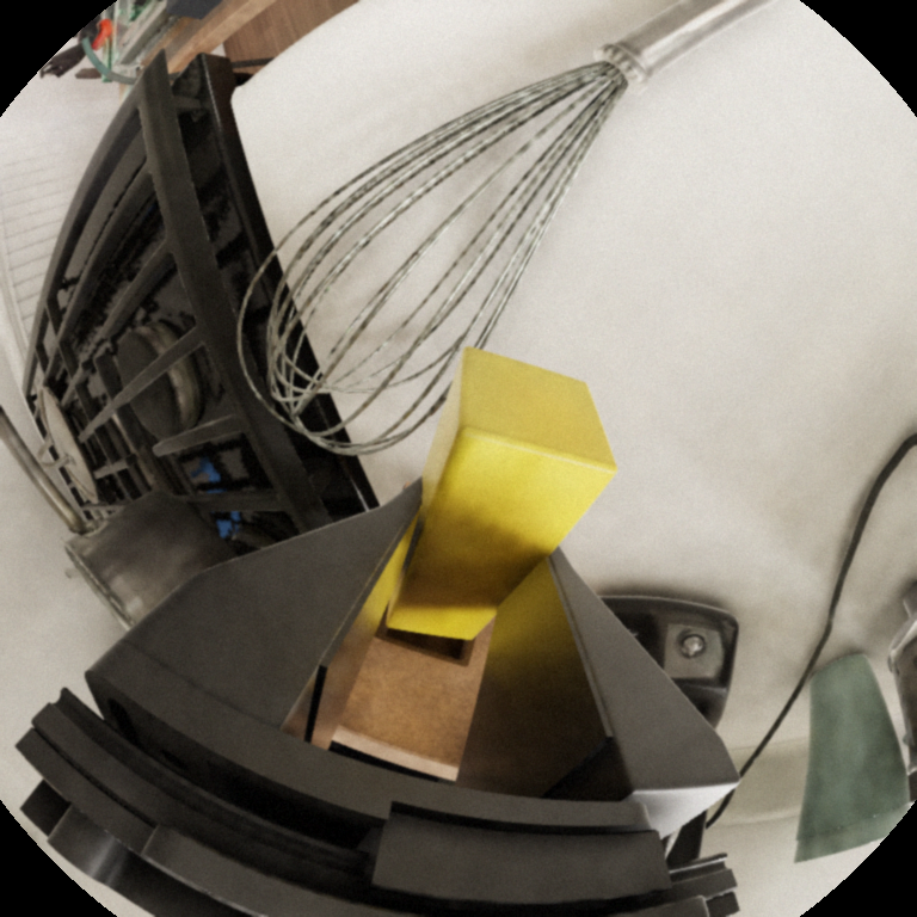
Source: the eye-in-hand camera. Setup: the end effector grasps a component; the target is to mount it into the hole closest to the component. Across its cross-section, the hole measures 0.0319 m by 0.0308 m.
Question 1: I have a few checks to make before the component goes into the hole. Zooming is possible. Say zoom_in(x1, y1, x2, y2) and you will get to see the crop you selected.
zoom_in(110, 270, 640, 800)
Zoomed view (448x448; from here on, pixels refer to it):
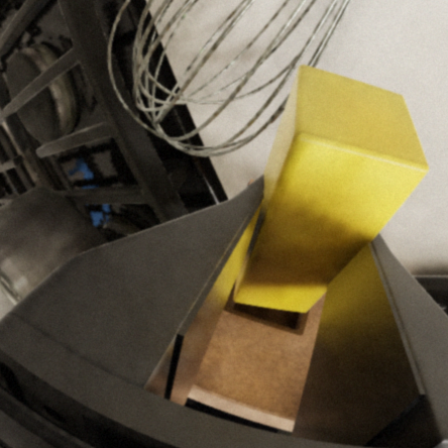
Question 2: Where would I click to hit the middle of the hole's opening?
x=272, y=290
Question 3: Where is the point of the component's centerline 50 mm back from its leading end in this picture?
x=314, y=201
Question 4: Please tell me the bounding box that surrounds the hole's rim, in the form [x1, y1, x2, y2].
[225, 253, 313, 330]
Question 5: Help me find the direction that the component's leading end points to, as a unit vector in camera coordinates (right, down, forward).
[-0.28, 0.68, 0.67]
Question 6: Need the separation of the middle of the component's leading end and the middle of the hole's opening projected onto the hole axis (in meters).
0.0187 m
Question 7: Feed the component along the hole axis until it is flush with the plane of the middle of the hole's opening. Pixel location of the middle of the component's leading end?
x=266, y=299
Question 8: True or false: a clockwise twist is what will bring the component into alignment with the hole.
True
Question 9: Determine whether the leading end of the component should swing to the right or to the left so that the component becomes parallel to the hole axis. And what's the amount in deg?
Right, 7 degrees
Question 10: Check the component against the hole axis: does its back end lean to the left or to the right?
Right
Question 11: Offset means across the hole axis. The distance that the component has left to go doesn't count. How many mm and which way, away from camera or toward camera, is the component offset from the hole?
5.6 mm toward the camera.
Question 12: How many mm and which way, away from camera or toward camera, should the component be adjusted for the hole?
5.6 mm away from the camera.
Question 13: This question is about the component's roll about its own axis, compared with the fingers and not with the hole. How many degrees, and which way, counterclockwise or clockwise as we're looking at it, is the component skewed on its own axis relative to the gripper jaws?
10 degrees counterclockwise
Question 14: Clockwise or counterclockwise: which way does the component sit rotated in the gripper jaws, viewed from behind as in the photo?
Counterclockwise
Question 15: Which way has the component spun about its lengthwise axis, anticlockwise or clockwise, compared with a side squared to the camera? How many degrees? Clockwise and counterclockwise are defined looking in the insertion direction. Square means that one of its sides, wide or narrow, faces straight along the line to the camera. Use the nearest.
Anticlockwise, 22 degrees
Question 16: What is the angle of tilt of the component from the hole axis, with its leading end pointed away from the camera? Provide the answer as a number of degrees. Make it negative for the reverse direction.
7
